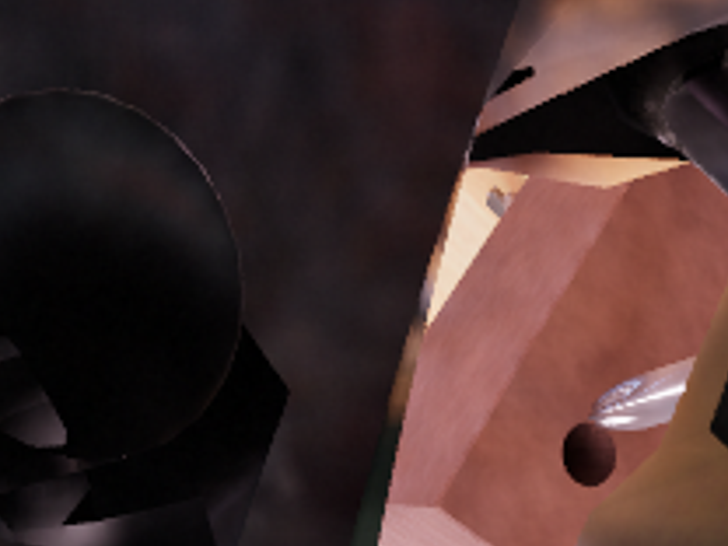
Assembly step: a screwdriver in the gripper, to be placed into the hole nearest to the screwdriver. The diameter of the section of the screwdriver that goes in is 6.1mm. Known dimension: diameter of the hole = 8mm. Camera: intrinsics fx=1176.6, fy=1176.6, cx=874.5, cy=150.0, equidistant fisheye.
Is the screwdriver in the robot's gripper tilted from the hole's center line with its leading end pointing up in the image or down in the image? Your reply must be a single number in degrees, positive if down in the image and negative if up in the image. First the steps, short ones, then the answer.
Leading end at (595, 415)
10 mm back along its center line: (657, 396)
If it were straight, that would be at (644, 411)
The difference has a component of 14.1 px up in the image
At about 8.77 px/mm, that's 14.1 / 8.77 = 1.6 mm
Its back end leans asin(1.6 / 10) = 9° that way, so its leading end points down in the image
Final answer: +9
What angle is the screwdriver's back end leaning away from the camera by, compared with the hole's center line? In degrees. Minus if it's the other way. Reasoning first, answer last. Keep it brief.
If it were straight, the screwdriver would be seen about 34° from end-on
It's seen about 48° from end-on
Its back end leans 48 - 34 = 14° away from the camera, so its leading end points towards the camera
Final answer: +14
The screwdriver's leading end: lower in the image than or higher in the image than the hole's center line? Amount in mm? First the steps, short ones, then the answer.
Leading end at (595, 415), hole at (589, 454)
Gap along the axis ≈ 2.7 mm
Pushed straight in, it lands at (583, 416)
Its miss has a component of 37.9 px up in the image
Scale that way ≈ 8.22 px/mm
Offset = 37.9 / 8.22 = 4.6 mm
Final answer: 4.6 mm higher
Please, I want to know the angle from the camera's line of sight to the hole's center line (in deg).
33
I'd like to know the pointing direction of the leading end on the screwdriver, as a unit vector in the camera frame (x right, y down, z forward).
[-0.84, 0.35, 0.42]
